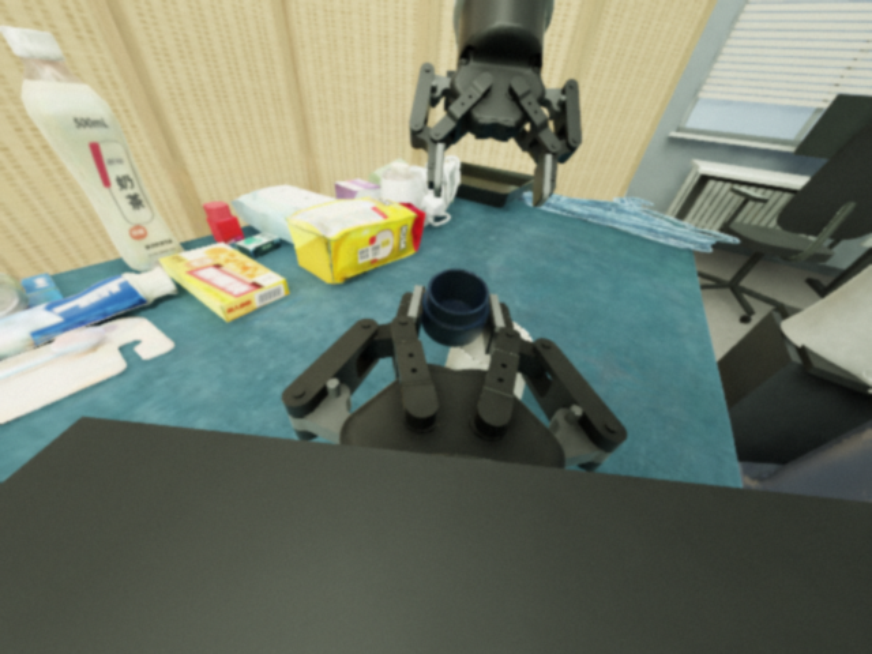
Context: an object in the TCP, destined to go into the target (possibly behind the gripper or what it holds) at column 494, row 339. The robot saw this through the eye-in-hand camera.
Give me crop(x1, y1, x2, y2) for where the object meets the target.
crop(350, 240, 640, 530)
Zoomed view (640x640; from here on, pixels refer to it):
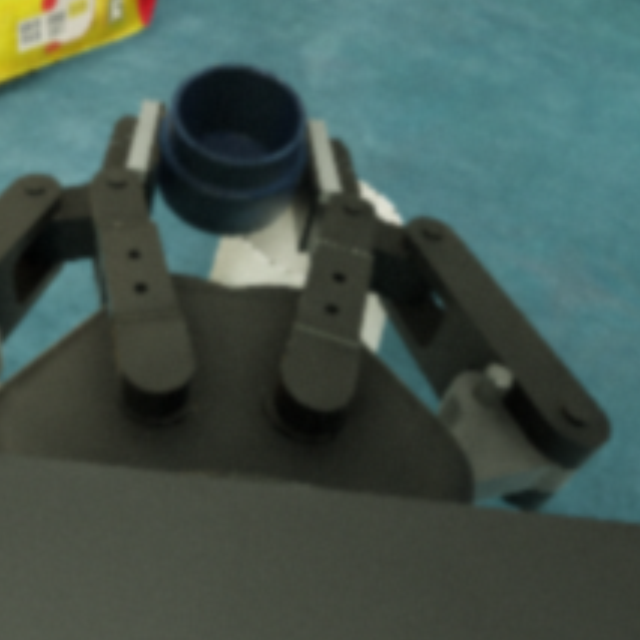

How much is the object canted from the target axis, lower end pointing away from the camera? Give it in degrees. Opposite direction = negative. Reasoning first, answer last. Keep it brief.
If it were straight, the object would be seen about 52° from end-on
It's seen about 37° from end-on
Its top leans 52 - 37 = 15° nearer to the camera, so its lower end points further from the camera
So: 15
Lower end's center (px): [225, 181]
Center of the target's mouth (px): [318, 218]
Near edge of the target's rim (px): [310, 278]
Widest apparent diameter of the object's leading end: 136 px
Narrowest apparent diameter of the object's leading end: 108 px
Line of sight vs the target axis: 50°
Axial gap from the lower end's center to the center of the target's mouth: 8.8 mm
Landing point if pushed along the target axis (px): [221, 203]
